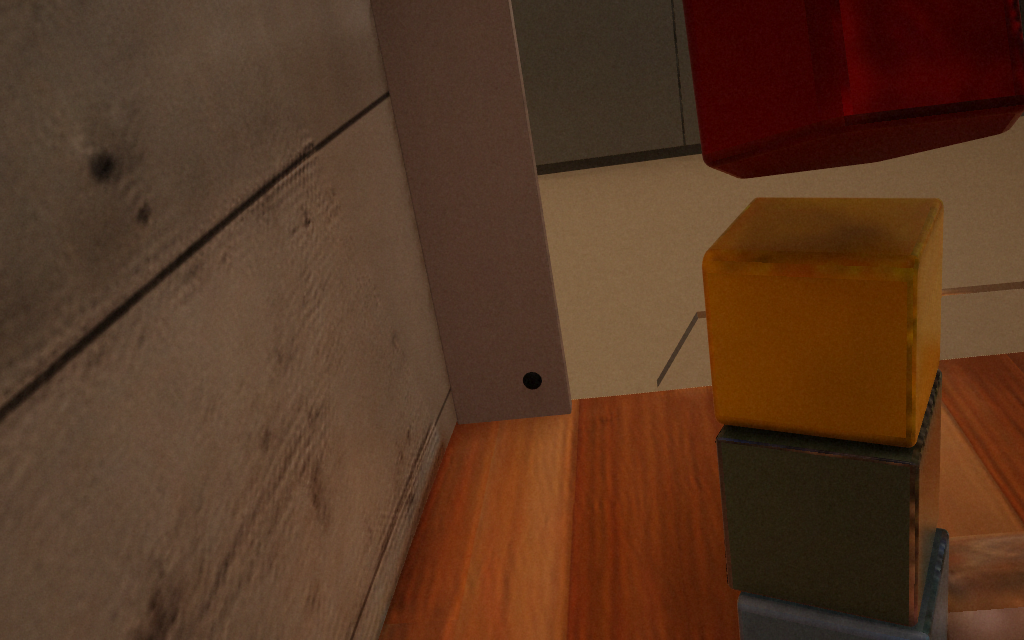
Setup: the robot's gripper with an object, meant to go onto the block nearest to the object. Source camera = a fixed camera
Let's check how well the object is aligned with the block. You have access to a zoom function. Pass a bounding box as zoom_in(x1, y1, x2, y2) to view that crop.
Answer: zoom_in(564, 0, 1024, 460)
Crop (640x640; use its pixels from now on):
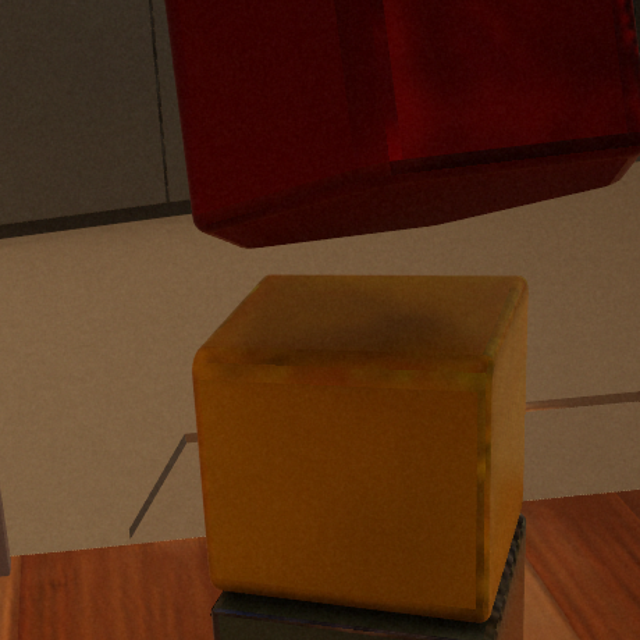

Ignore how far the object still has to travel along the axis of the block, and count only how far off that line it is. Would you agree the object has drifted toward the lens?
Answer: Yes

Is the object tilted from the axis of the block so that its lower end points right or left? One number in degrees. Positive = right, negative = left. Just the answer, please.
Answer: 5.7

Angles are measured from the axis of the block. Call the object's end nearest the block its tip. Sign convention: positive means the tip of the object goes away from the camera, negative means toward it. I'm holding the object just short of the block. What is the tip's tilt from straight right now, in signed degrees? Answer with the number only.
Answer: -21.6

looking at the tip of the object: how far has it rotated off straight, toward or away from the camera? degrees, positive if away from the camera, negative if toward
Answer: -21.6°

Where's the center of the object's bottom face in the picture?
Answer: (413, 209)

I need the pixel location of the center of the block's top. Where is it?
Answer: (362, 310)

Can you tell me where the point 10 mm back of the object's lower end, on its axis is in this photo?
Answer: (399, 102)

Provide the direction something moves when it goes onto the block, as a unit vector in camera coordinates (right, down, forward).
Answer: [0.16, 0.91, 0.39]

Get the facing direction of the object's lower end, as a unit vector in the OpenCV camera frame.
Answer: [0.13, 0.99, 0.01]

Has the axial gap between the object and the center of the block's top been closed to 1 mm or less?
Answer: no

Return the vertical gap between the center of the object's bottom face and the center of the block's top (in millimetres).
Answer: 14

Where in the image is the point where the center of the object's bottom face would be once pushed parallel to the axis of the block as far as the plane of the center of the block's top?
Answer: (415, 349)
